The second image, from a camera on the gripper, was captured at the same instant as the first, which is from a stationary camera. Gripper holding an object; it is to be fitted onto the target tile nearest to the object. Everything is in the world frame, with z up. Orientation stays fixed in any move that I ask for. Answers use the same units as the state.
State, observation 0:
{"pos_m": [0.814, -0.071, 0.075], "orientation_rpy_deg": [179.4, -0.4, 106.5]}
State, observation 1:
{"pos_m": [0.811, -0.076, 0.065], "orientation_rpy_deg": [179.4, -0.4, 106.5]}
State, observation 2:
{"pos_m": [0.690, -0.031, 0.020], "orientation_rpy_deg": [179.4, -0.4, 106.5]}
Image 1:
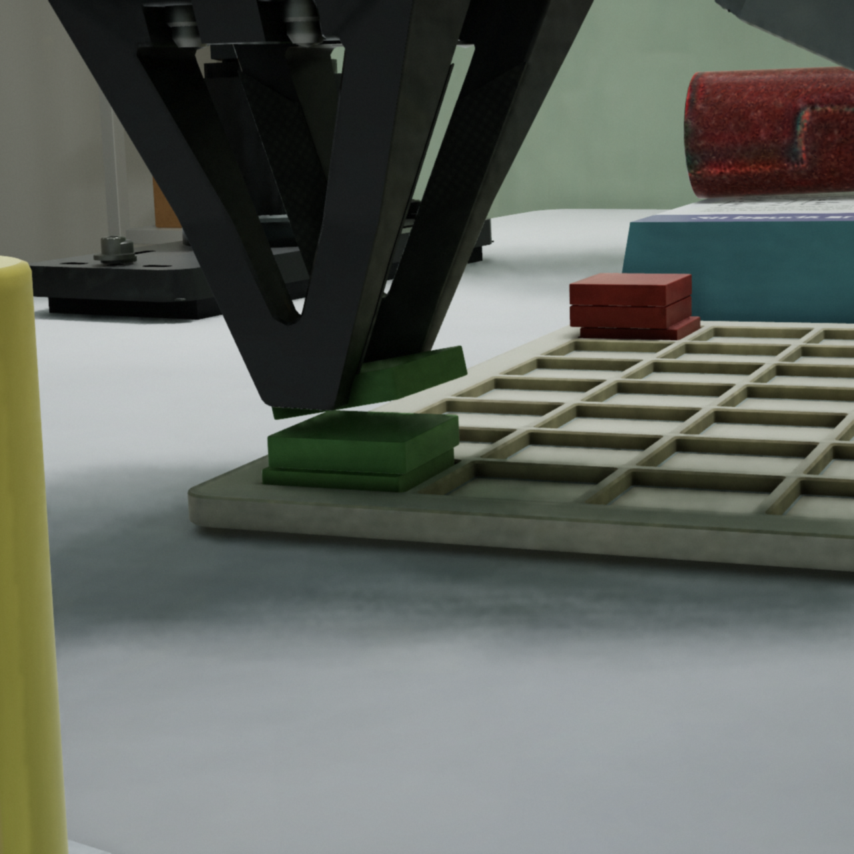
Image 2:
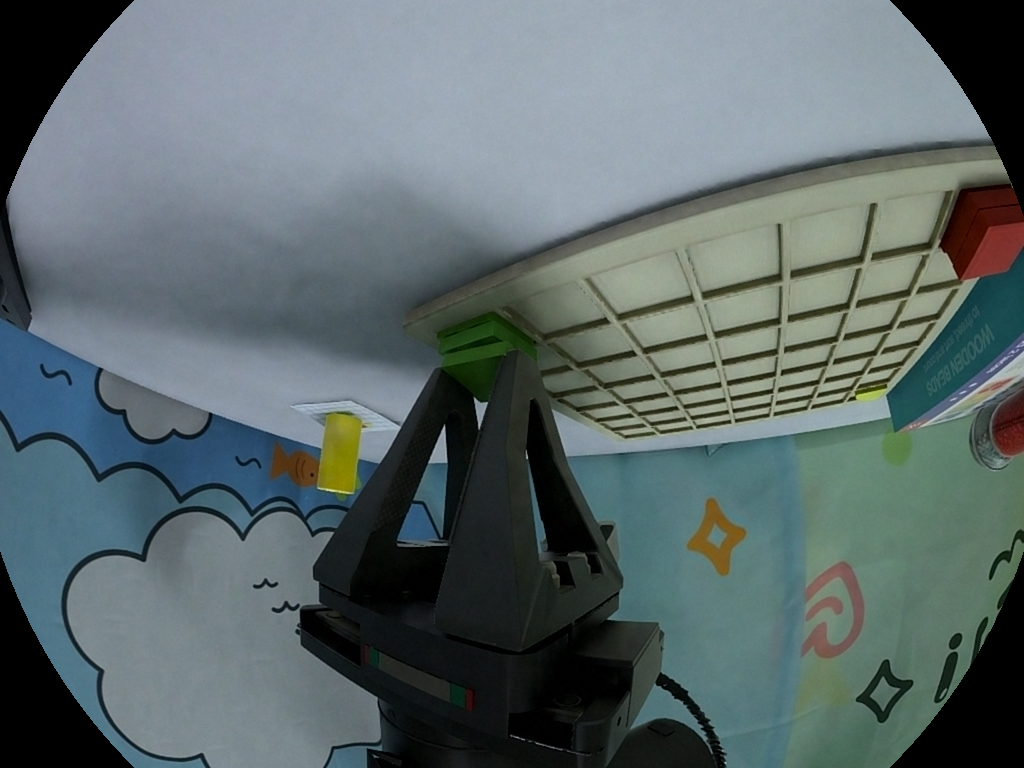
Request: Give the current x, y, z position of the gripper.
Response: [0.690, -0.031, 0.020]

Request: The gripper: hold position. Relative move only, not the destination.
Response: [0.000, 0.000, 0.000]

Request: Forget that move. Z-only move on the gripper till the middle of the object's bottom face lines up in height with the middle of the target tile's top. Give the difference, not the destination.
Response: [0.000, 0.000, -0.004]
